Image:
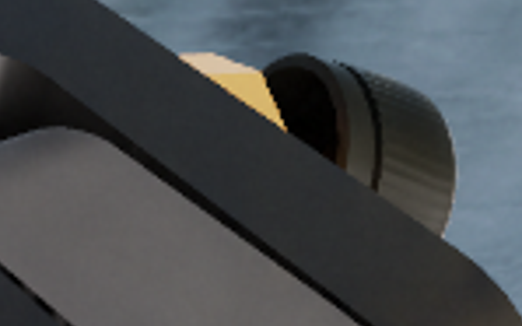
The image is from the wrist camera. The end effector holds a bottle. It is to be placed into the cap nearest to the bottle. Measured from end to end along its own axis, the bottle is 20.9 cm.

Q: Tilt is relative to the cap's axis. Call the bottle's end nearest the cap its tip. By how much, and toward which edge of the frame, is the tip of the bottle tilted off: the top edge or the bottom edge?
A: 15° toward the top edge
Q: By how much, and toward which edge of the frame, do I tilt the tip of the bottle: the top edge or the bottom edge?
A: 15° toward the bottom edge
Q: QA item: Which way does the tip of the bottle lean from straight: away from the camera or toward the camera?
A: The tip leans 10° away from the camera.
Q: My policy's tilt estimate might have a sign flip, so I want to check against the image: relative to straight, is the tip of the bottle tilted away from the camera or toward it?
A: The tip is tilted away from the camera.
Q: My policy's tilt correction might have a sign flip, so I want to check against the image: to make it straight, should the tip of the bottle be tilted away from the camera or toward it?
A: The tip should be tilted toward the camera.
